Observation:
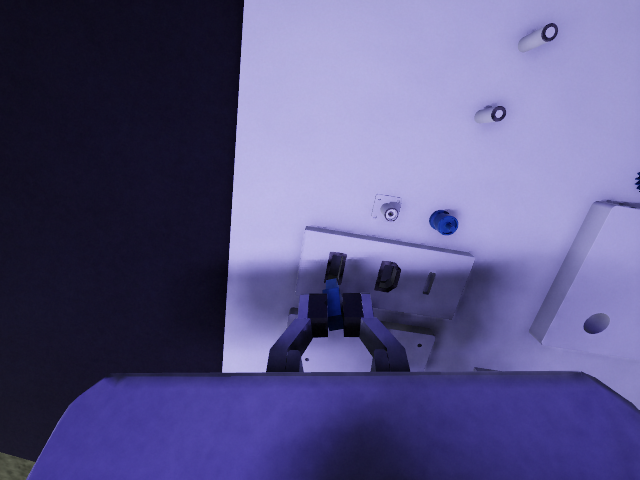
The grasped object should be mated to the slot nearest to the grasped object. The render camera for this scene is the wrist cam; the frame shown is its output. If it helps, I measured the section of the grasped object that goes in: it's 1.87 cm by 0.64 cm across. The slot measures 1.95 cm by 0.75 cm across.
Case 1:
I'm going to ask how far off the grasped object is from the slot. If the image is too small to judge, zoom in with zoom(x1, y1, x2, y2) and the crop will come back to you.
zoom(280, 230, 390, 340)
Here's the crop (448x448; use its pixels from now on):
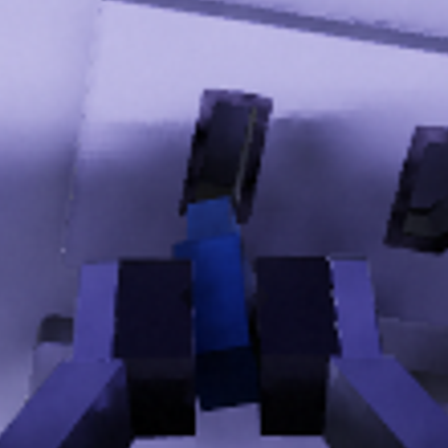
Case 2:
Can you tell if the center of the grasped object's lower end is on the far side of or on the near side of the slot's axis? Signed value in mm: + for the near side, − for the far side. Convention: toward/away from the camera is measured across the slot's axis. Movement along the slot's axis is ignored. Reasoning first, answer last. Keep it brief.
Leading end at [223, 250], slot at [225, 157]
Gap along the axis ≈ 23.8 mm
Pushed straight in, it lands at [219, 179]
Its miss has a component of 21.7 px to the far side
Scale that way ≈ 5.37 px/mm
Offset = 21.7 / 5.37 = 4.0 mm
Answer: -4.0
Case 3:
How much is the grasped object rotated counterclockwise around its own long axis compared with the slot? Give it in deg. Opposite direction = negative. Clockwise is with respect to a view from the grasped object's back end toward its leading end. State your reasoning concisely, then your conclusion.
Across its leading end, its midline runs from [202, 254] to [244, 246]
Matched to the slot, that would run from [202, 247] to [244, 254]
So it's rolled about 24° counterclockwise
Answer: 24
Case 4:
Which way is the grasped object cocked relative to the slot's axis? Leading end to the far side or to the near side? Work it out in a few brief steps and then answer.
Leading end at [223, 250]
20 mm back along its center line: [224, 342]
If it were straight, that would be at [227, 327]
The difference has a component of 15.4 px to the far side
At about 6.41 px/mm, that's 15.4 / 6.41 = 2.4 mm
Its back end leans asin(2.4 / 20) = 7° that way, so its leading end points to the near side
Answer: near side
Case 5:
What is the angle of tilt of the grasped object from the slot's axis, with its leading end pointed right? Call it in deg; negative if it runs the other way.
1
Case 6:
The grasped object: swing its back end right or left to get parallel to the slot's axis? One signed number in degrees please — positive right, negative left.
1
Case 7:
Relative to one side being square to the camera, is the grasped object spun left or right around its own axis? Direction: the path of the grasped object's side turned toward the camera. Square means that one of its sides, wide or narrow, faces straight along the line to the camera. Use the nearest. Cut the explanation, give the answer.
left
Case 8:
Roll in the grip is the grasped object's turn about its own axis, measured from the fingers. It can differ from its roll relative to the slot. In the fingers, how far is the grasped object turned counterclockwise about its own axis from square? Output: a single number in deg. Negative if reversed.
13
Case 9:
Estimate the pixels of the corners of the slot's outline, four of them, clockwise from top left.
[214, 100], [258, 107], [236, 211], [193, 205]
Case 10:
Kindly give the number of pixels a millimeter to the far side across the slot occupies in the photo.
5.4
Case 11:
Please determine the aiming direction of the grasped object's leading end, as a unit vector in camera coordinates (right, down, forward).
[0.04, -0.45, 0.89]
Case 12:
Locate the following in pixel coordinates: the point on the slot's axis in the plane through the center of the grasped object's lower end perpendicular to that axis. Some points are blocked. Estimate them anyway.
[230, 226]
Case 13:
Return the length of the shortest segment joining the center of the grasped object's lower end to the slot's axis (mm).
4.3
